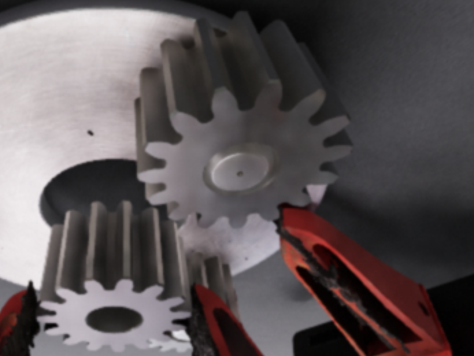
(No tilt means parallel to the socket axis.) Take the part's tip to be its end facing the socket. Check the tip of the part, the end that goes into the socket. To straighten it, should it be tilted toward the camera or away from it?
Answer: Toward the camera
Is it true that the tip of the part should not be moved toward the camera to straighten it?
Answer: No
